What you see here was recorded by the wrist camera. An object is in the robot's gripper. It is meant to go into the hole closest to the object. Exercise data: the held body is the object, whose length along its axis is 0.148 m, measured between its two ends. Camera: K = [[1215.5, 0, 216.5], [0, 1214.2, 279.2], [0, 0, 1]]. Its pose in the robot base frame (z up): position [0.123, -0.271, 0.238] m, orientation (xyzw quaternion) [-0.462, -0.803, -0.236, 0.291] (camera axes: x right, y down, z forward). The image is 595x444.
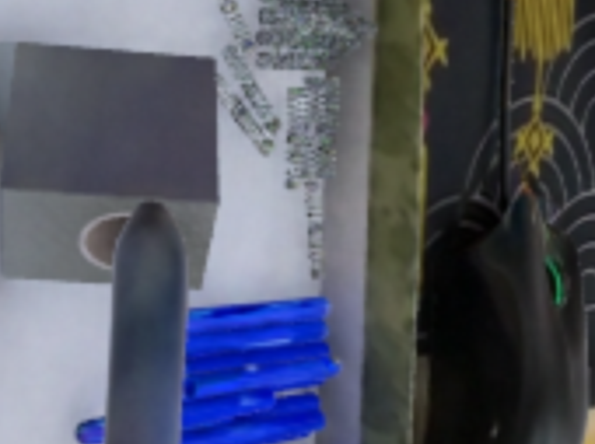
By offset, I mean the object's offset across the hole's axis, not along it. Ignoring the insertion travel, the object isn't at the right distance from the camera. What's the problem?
It's too close to the camera.
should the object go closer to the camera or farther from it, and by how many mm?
farther from the camera, 21.2 mm
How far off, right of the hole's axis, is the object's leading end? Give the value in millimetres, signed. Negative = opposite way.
4.7
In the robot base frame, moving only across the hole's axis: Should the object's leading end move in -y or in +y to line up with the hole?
+y
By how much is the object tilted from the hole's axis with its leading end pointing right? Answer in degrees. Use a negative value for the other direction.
0
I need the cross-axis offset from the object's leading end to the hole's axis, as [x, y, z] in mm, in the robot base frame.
[9.2, 12.9, -14.9]
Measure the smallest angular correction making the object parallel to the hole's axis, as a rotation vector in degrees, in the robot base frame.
[-2, 4, 4]
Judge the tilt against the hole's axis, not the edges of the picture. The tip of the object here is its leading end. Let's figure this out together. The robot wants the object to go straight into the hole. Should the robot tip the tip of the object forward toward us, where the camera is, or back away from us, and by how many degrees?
Forward toward us, 6 degrees.
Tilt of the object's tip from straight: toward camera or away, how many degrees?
Away, 6°
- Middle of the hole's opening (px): x=125, y=242
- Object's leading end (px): x=151, y=211
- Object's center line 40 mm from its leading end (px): x=146, y=393
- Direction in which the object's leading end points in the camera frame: [-0.02, -0.74, 0.67]
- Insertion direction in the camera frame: [-0.02, -0.81, 0.59]
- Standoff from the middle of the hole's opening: 9.4 mm
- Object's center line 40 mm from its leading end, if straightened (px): x=147, y=407
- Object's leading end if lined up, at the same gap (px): x=123, y=281
